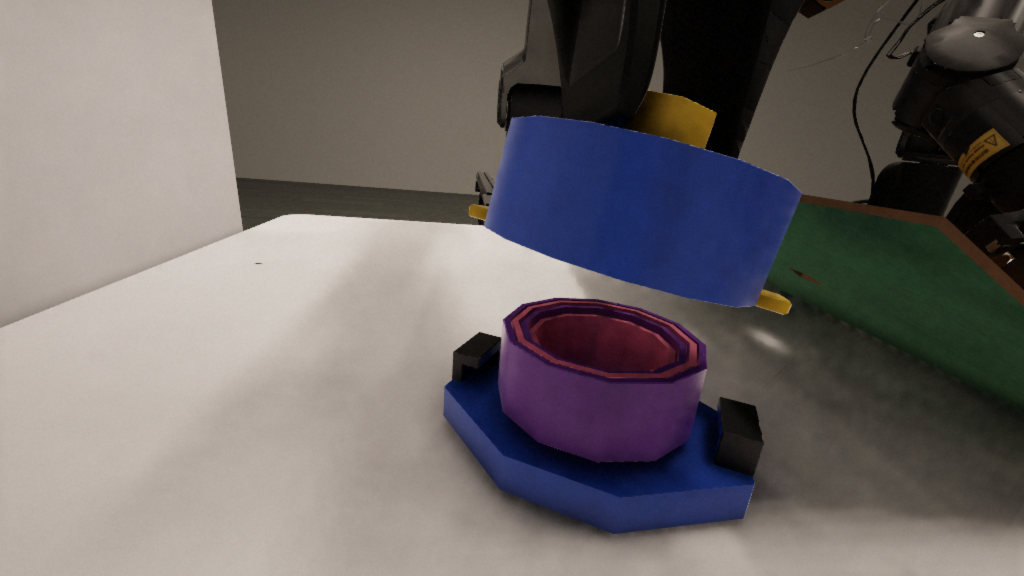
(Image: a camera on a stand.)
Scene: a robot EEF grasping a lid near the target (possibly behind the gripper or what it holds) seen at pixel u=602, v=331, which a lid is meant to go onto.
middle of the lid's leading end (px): (611, 258)
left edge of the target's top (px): (506, 314)
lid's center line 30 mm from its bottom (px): (648, 146)
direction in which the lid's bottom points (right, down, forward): [-0.26, 0.94, 0.22]
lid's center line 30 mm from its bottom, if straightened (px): (630, 141)
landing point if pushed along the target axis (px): (597, 346)
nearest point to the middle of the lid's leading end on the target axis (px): (615, 250)

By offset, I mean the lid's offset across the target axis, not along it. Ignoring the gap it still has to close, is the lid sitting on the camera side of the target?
Yes

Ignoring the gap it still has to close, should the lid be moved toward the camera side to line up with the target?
No

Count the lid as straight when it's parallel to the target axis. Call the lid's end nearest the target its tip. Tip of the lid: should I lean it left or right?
Right.

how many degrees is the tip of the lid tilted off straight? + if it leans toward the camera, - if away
+7°

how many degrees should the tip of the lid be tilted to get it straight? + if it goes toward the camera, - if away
-7°
